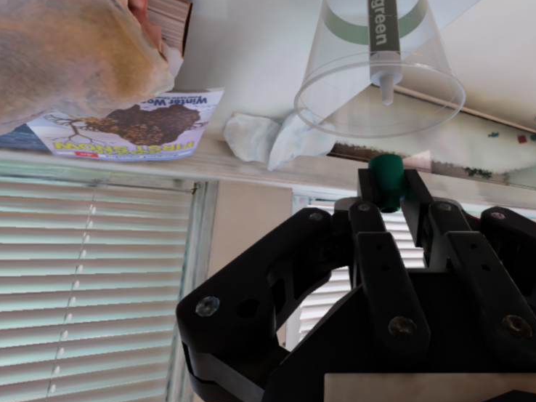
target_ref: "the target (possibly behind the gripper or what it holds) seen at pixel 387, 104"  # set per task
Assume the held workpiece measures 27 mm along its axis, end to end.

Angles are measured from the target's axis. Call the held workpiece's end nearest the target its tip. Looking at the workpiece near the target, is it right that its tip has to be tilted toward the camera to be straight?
Yes
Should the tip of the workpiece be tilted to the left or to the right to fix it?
The tip should be tilted to the right.
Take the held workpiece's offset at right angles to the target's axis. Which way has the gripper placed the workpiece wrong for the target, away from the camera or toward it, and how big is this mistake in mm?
Away from the camera, 7.0 mm.
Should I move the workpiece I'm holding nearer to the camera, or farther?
I should move it nearer.
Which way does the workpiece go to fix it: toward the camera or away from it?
Toward the camera, 7.0 mm.
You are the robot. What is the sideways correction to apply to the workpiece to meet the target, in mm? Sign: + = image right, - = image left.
+3.0 mm
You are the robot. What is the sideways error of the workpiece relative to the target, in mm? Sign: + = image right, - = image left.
-3.0 mm
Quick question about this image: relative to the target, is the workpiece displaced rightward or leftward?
It's displaced leftward.
